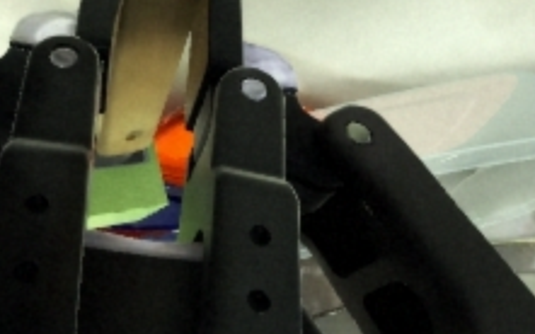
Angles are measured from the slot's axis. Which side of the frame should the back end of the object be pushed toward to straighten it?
Right

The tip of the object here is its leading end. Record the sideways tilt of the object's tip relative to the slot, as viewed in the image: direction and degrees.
Right, 11.0°

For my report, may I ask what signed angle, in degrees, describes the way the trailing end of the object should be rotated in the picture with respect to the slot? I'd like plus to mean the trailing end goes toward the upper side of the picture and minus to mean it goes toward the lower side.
-3.9°

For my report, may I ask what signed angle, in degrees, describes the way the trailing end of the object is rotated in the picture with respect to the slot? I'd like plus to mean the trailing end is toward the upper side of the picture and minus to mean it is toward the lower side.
+3.9°
